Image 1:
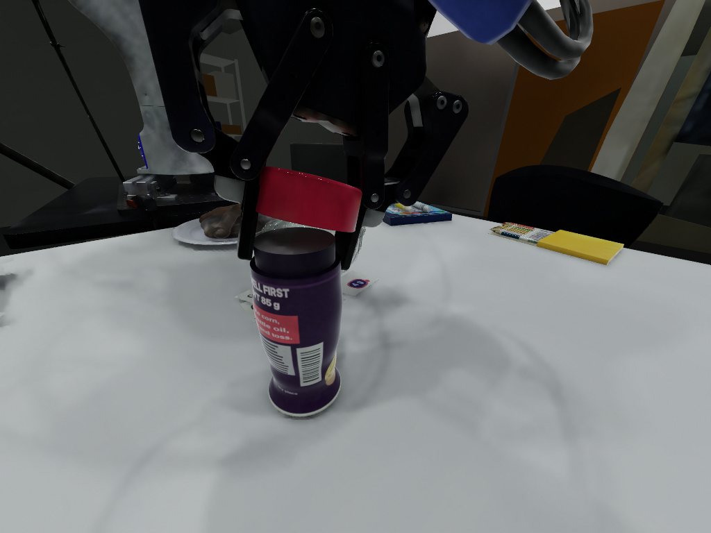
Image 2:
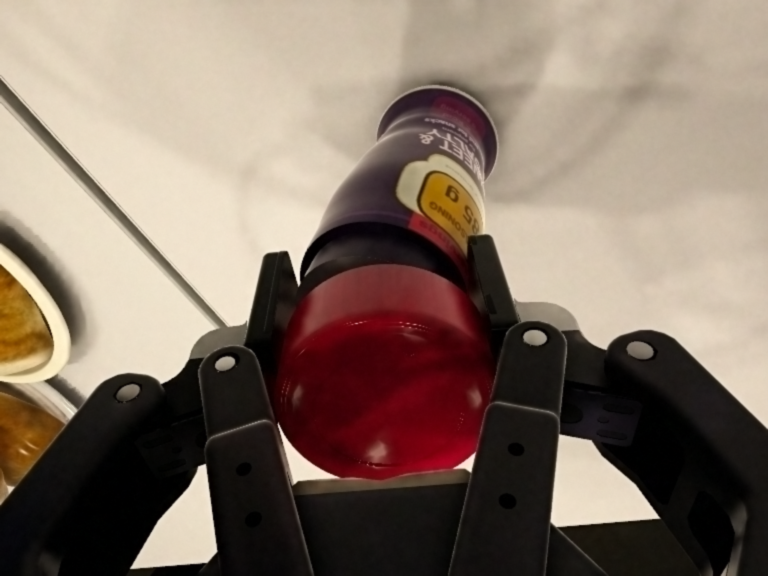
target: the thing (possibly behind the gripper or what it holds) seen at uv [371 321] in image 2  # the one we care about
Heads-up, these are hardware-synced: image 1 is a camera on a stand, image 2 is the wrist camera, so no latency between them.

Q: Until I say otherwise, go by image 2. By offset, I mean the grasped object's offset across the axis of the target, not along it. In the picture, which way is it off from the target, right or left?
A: right
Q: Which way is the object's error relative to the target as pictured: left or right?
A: Right
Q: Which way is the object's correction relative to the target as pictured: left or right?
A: Left
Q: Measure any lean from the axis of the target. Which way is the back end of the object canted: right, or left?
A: It's canted right.
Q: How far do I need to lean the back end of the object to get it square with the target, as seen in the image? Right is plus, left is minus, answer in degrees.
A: -11°
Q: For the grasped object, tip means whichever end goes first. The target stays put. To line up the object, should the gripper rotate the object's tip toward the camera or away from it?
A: Rotate the tip 13° toward the camera.
